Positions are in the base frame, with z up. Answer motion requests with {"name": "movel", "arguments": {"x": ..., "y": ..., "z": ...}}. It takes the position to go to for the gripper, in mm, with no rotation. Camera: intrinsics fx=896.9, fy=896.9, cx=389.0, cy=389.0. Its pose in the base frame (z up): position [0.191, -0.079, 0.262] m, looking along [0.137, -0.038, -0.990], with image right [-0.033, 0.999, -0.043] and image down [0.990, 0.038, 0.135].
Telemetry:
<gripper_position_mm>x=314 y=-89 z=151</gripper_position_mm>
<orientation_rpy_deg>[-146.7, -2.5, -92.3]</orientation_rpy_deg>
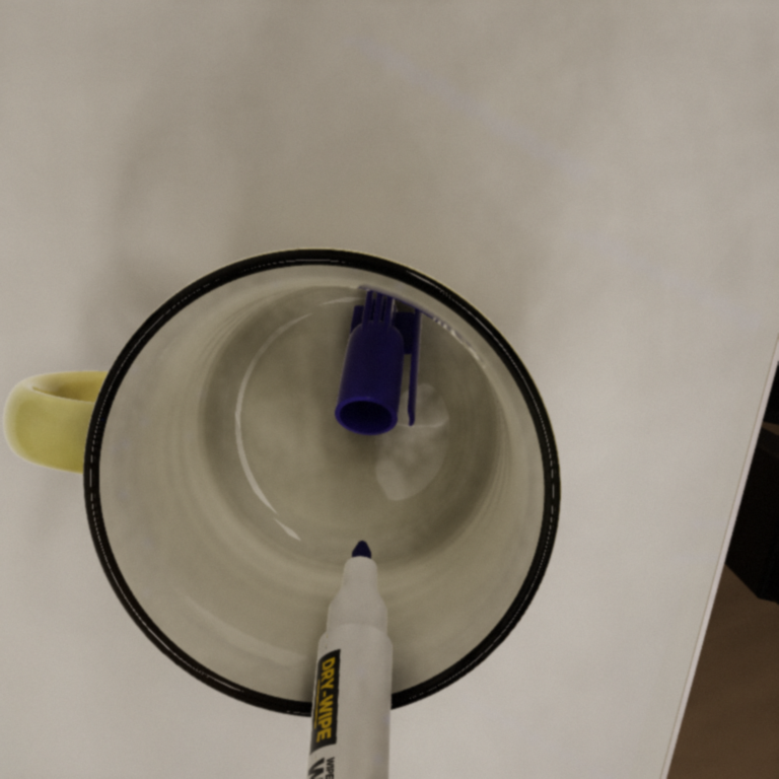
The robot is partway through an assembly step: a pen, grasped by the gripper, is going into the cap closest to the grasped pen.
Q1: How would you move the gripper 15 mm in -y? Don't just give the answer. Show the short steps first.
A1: Now at x=314 y=-89 z=151
Move by x=0 y=-15 z=0
x: 314 + 0 = 314
y: -89 - 15 = -104
z: 151 + 0 = 151
Final answer: {"name": "movel", "arguments": {"x": 314, "y": -104, "z": 151}}
